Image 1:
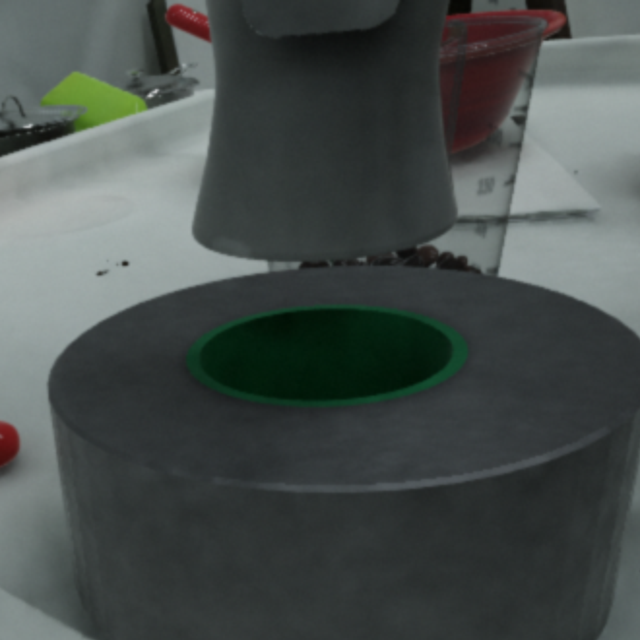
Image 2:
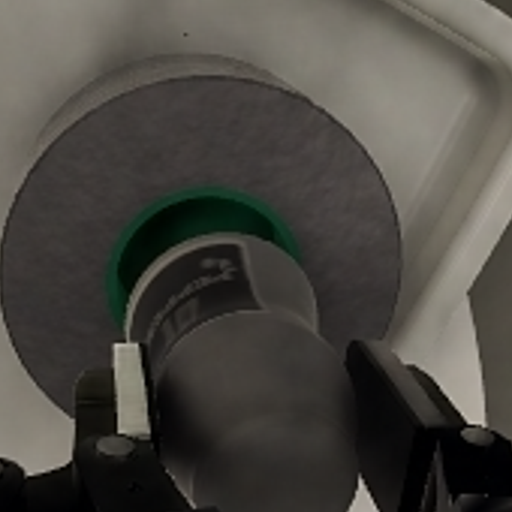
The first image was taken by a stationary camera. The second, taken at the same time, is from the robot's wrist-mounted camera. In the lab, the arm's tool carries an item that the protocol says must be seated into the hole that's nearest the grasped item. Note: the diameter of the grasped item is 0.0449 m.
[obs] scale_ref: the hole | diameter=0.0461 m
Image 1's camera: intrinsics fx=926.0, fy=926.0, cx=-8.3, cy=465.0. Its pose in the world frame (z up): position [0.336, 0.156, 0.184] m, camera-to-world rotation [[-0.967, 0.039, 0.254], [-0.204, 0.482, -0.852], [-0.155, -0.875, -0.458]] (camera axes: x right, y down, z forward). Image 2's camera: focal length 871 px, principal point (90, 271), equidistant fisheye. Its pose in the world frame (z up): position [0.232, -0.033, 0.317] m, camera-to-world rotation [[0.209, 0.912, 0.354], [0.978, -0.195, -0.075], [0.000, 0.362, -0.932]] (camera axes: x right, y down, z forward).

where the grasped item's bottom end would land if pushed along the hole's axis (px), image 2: (208, 284)
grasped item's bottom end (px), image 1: (318, 224)
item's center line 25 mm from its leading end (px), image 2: (238, 372)
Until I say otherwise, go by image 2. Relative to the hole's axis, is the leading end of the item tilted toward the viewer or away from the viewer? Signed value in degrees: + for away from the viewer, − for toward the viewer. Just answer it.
1
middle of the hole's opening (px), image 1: (320, 349)
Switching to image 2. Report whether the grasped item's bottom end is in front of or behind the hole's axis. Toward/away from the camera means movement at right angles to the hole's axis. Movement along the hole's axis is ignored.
behind
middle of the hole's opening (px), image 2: (205, 282)
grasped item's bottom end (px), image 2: (221, 324)
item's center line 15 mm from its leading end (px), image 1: (321, 138)
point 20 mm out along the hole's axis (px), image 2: (215, 314)
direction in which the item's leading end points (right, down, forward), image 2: [0.00, -0.34, 0.94]
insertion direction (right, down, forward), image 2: [0.00, -0.36, 0.93]
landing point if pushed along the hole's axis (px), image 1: (318, 351)
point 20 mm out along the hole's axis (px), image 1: (321, 248)
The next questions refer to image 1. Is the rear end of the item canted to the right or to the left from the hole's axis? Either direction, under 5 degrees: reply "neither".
neither
